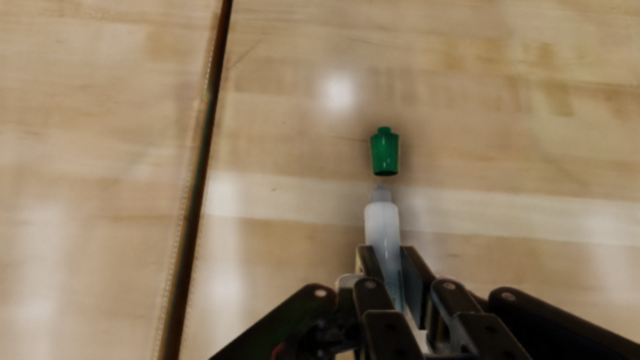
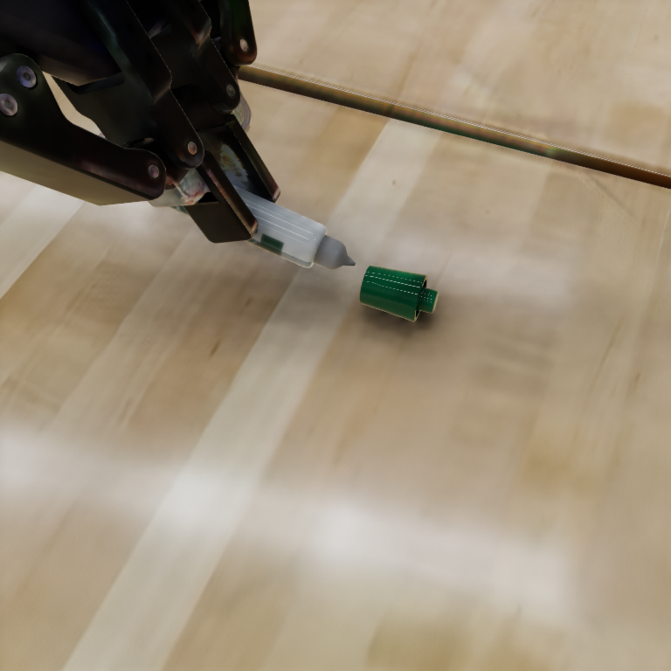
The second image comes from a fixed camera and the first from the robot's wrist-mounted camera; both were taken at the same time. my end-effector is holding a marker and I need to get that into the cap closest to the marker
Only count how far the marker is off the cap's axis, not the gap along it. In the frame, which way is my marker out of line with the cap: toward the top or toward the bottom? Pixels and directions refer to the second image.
top

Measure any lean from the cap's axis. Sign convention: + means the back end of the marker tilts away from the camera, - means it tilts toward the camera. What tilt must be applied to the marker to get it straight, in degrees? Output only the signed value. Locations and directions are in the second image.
+11

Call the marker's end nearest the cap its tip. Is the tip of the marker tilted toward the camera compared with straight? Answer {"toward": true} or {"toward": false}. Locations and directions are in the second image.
{"toward": false}

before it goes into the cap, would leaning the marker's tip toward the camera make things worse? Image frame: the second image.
no

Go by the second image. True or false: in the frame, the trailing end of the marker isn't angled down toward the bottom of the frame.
True
